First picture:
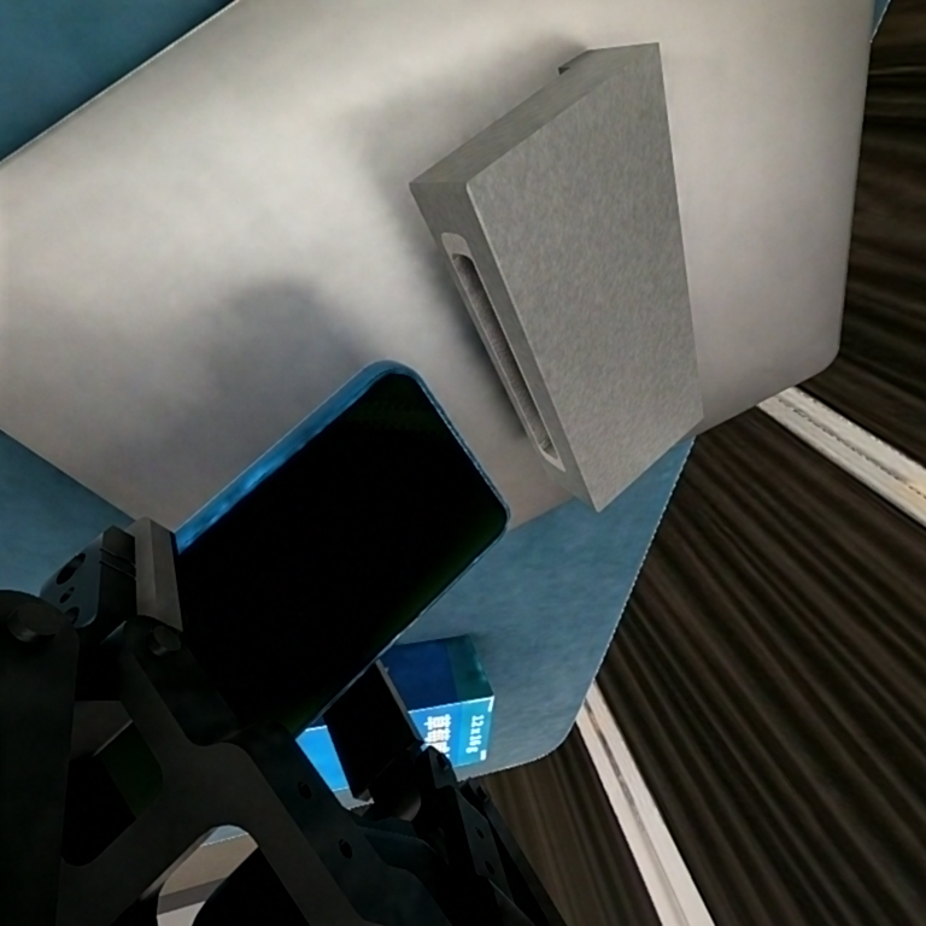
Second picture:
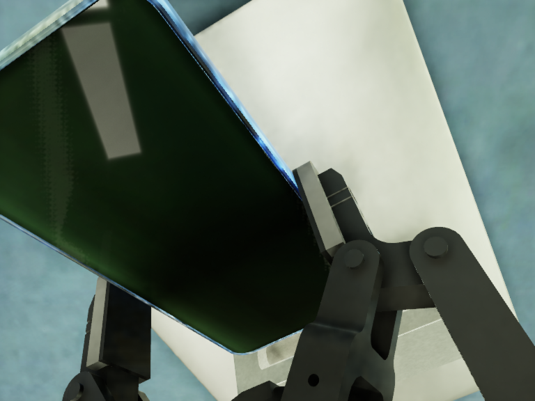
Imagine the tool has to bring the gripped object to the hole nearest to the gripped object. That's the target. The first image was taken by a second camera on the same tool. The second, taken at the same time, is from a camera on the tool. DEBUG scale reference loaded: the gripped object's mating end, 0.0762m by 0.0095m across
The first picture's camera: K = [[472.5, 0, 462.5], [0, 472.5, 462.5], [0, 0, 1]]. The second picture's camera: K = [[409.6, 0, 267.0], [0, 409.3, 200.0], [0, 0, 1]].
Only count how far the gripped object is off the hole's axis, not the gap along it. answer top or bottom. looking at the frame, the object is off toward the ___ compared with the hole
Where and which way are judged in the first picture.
bottom
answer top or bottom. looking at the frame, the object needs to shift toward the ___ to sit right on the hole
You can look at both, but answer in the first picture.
top
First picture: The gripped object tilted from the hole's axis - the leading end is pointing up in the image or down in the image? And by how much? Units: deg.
3.1° up
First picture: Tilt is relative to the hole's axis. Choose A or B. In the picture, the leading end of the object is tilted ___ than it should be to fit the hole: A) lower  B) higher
B
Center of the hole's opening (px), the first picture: (512, 372)
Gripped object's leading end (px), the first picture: (465, 444)
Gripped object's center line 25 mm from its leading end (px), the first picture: (402, 502)
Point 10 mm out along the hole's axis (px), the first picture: (488, 393)
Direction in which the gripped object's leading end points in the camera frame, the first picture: [0.72, -0.68, 0.14]
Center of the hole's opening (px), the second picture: (330, 329)
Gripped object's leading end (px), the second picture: (305, 322)
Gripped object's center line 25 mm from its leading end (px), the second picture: (281, 301)
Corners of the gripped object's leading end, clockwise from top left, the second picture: (246, 339), (363, 286), (370, 302), (248, 356)
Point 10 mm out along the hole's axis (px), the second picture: (324, 321)
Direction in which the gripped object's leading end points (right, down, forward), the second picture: [0.48, 0.56, 0.68]
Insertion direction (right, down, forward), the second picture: [0.45, 0.61, 0.66]
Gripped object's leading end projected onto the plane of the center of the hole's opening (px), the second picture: (323, 341)
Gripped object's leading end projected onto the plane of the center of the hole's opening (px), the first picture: (529, 391)
